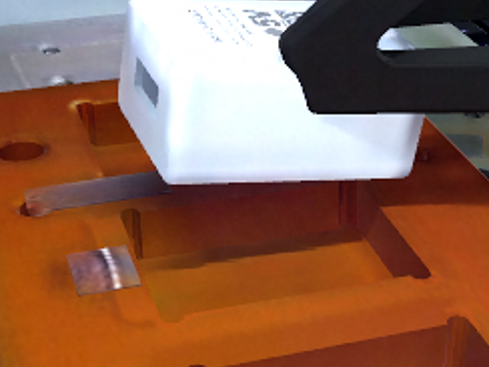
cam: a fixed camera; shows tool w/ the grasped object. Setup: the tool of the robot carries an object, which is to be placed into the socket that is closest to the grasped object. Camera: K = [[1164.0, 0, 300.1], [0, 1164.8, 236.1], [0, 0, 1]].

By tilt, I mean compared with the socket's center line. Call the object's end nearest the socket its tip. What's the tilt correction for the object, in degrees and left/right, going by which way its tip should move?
10° right
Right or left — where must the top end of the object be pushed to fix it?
It must be pushed to the left.
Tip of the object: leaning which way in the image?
Left
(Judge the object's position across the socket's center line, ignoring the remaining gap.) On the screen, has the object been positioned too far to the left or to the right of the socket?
It has been positioned too far to the left.
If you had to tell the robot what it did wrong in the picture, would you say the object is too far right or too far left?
I'd say it's too far left.
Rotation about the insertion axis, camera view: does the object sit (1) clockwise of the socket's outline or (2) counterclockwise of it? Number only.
2
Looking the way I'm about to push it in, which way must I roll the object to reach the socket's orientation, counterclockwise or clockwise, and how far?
Clockwise, 4°.
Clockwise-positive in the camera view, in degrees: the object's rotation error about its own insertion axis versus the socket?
-4°
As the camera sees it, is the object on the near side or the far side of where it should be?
the far side
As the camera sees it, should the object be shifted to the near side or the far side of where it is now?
the near side
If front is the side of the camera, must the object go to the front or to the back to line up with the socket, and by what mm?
To the front, 16.7 mm.
